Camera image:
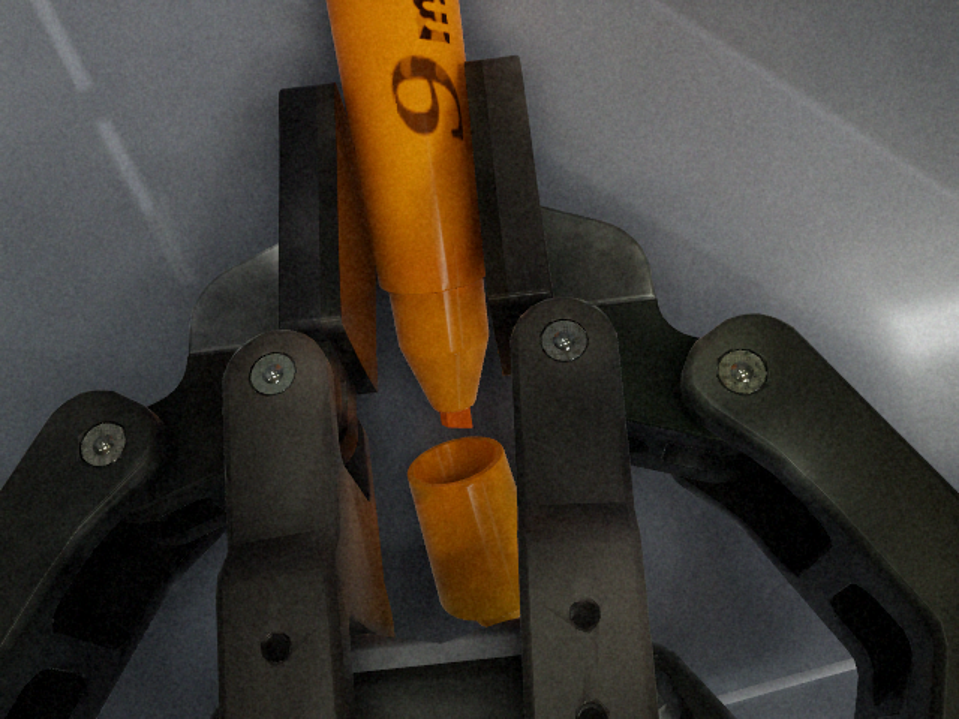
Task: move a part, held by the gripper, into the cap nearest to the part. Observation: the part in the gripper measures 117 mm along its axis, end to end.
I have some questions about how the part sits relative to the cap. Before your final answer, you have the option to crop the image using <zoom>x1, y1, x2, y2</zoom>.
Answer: <zoom>290, 240, 570, 520</zoom>
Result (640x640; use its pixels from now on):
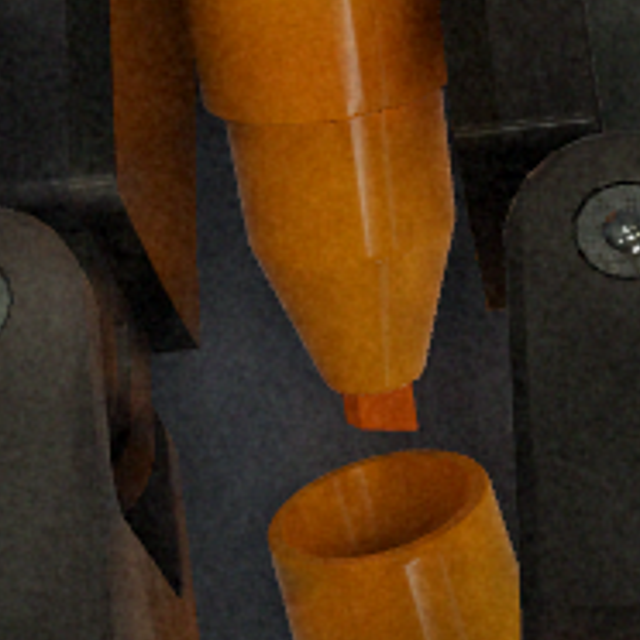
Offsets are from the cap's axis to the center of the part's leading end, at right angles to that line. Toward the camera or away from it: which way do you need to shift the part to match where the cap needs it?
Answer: Toward
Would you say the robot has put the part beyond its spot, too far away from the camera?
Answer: Yes
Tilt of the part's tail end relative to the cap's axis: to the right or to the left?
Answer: Right
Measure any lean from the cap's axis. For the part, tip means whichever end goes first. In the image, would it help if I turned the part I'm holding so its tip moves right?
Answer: Yes
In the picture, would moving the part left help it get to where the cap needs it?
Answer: Yes
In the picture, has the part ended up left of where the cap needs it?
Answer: No
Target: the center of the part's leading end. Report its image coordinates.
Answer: [390, 436]
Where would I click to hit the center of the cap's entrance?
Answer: [377, 505]
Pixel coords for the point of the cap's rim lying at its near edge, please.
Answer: [389, 550]
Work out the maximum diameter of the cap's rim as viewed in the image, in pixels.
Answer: 197
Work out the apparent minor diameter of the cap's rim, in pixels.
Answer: 89
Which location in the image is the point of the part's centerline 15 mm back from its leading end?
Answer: [360, 238]
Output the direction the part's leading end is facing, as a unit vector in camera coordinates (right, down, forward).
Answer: [0.13, 0.92, 0.37]
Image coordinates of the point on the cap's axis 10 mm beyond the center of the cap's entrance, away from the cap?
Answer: [339, 380]
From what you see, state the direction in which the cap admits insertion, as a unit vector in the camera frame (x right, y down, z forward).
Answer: [0.25, 0.90, 0.37]
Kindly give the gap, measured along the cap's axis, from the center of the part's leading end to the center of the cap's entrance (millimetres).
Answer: 4.1
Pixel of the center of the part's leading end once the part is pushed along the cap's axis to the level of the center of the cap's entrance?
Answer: [405, 487]
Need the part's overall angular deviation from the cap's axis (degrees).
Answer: 7
